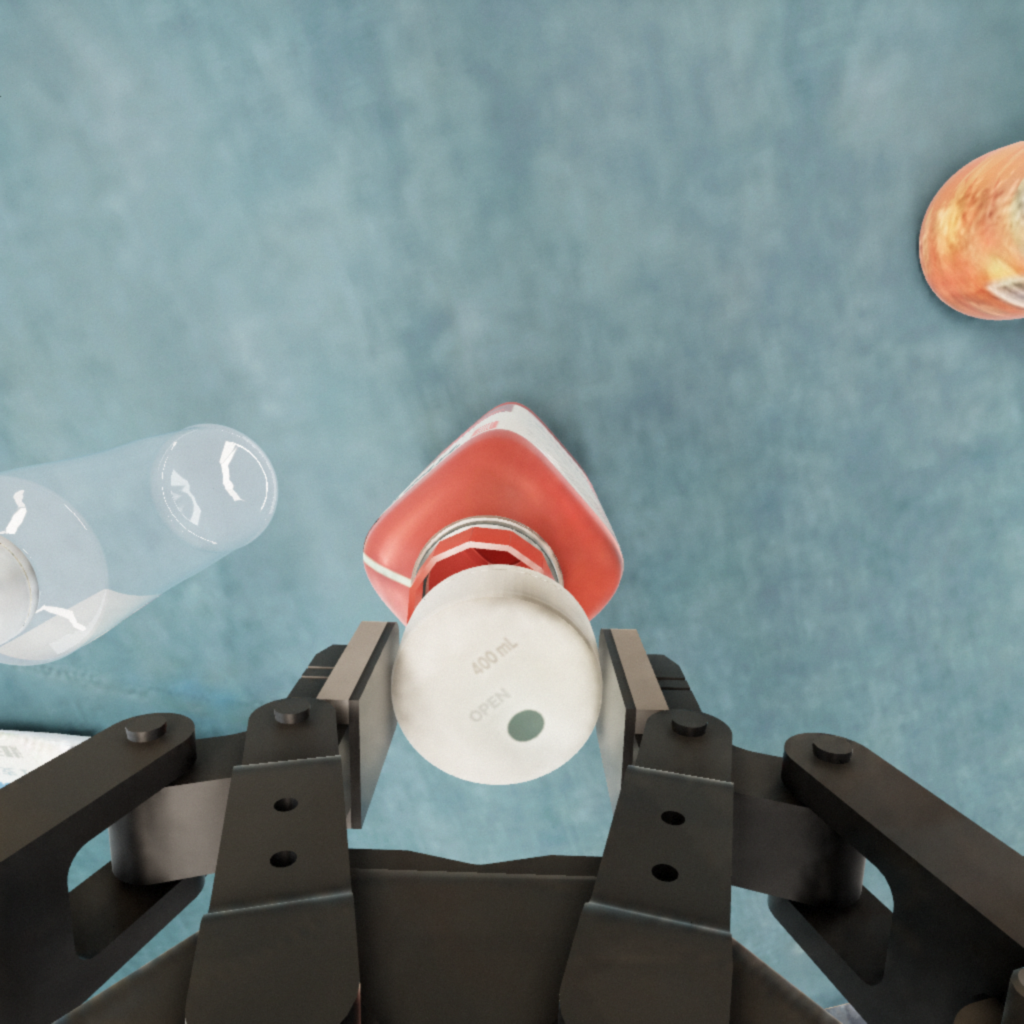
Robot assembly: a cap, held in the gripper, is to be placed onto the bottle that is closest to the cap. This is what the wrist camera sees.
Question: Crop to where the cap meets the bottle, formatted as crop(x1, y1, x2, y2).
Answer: crop(360, 500, 680, 820)
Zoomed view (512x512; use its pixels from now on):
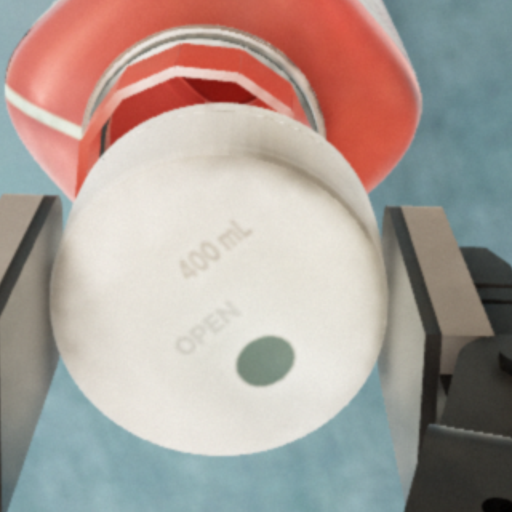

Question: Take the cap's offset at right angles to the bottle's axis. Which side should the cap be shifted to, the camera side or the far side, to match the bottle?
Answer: The camera side, 3 mm.

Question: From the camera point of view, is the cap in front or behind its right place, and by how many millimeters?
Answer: Behind, 3 mm

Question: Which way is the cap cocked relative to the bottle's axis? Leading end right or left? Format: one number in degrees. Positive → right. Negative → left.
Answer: -0.9

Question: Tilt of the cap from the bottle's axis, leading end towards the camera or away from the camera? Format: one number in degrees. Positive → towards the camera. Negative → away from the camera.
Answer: +3.5

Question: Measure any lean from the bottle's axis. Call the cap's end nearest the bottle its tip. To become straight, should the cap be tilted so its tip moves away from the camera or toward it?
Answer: It should be tilted so its tip moves away from the camera.
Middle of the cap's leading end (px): (223, 247)
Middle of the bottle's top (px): (195, 184)
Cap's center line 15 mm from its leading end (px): (219, 302)
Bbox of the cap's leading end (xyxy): [69, 101, 377, 383]
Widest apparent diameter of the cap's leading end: 308 px
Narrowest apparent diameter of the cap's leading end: 280 px
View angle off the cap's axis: 25.9 deg
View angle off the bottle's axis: 19.8 deg
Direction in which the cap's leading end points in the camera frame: [0.02, -0.27, 0.96]
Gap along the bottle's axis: 15 mm
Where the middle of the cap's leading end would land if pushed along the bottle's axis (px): (227, 207)
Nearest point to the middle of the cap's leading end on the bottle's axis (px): (188, 222)
